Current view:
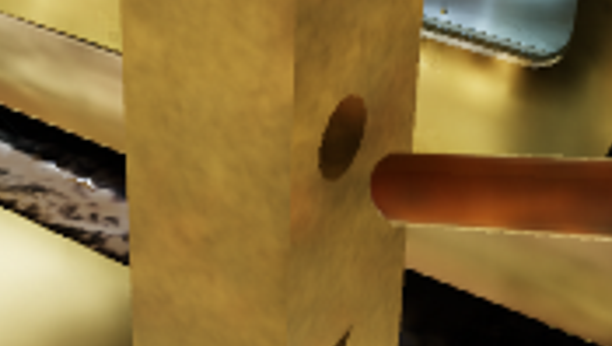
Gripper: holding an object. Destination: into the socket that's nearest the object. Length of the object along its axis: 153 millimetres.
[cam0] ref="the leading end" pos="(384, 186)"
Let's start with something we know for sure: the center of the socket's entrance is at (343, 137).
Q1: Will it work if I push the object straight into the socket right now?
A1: Not yet. Swing the object's back end 14 degrees down in the image and 12 degrees away from the camera, pivoting on its leading end. Shift the object 4 mm up in the image. Then guide it straight in.
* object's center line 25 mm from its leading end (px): (558, 193)
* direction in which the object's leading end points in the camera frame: [-0.85, 0.09, 0.51]
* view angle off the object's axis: 56 degrees
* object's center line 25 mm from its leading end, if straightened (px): (562, 251)
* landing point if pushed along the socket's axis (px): (330, 166)
